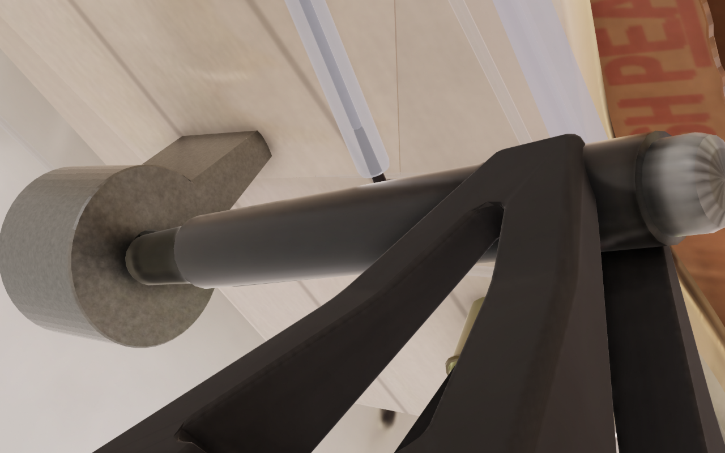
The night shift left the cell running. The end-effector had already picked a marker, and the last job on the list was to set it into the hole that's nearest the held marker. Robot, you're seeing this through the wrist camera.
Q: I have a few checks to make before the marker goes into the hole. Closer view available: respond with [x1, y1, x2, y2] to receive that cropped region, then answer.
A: [80, 80, 350, 350]
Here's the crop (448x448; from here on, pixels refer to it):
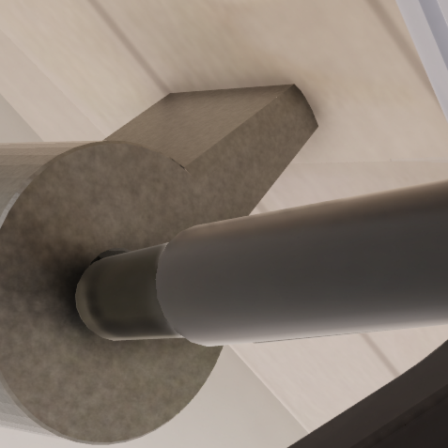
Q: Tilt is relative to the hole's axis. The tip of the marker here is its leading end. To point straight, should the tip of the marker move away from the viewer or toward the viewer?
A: toward
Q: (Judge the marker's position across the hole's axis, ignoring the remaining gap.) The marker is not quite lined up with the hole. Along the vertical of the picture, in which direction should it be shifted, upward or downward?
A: Upward
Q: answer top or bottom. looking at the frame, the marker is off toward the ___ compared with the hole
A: bottom
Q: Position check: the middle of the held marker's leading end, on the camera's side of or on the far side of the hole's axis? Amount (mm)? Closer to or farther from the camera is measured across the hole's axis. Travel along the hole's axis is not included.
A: camera's side, 3.3 mm
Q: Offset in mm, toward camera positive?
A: 3.3 mm
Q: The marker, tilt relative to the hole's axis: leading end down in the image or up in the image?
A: down
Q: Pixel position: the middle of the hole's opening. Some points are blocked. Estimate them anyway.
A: (119, 292)
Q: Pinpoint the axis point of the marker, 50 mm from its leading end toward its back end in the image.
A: (279, 276)
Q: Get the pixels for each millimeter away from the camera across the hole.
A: 5.2
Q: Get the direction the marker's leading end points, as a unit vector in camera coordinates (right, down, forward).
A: [-0.64, 0.09, 0.77]
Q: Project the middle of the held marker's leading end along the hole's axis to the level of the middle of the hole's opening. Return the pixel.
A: (100, 299)
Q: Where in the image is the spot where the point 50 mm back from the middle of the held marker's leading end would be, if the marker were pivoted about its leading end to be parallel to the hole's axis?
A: (334, 321)
